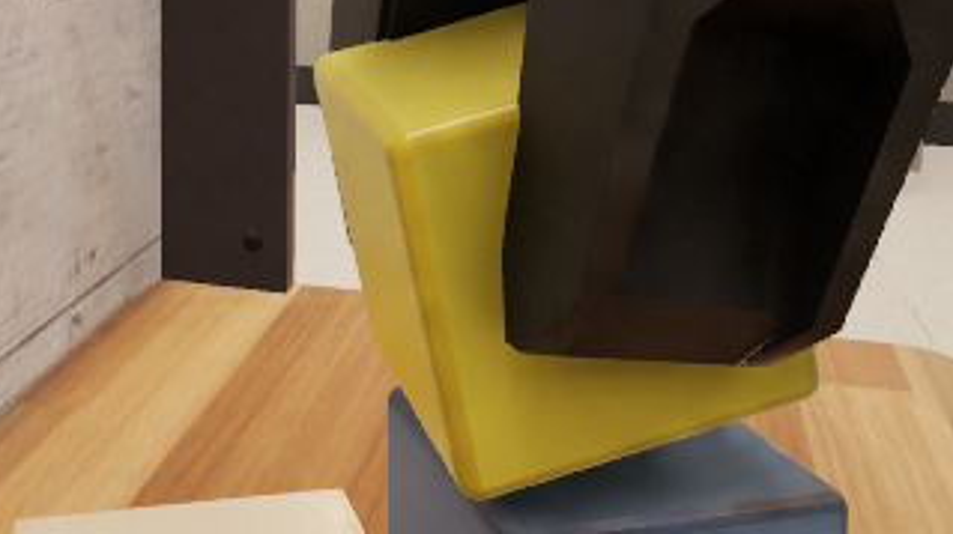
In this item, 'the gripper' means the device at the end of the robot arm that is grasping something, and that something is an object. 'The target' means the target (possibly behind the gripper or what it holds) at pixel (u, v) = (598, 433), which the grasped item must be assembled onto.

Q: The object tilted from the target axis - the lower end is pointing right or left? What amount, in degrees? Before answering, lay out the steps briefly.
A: Lower end at (578, 371)
20 mm back along its center line: (536, 153)
If it were straight, that would be at (586, 143)
The difference has a component of 48.8 px left
At about 12.3 px/mm, that's 48.8 / 12.3 = 4.0 mm
Its back end leans asin(4.0 / 20) = 12° that way, so its lower end points right
Final answer: Right, 12 degrees

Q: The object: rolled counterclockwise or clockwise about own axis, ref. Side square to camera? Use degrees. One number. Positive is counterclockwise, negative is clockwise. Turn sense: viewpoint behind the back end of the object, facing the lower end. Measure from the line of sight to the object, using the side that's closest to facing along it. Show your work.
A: Across its lower end, its midline runs from (414, 421) to (735, 324)
Square to the camera, that would run from (408, 395) to (754, 347)
So it's rolled about 17° counterclockwise
Final answer: +17

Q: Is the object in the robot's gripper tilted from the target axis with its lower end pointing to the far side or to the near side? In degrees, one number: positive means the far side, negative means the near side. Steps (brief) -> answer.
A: If it were straight, the object would be seen about 68° from end-on
It's seen about 61° from end-on
Its back end leans 68 - 61 = 7° to the near side, so its lower end points to the far side
Final answer: +7

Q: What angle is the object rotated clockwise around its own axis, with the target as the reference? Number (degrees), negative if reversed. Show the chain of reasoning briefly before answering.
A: Across its lower end, its midline runs from (414, 421) to (735, 324)
Matched to the target, that would run from (419, 427) to (728, 318)
So it's rolled about 5° clockwise
Final answer: +5
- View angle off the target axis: 66 degrees
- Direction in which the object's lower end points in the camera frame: [0.22, 0.96, 0.20]
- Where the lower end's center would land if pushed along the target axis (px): (575, 434)
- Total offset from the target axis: 2.0 mm
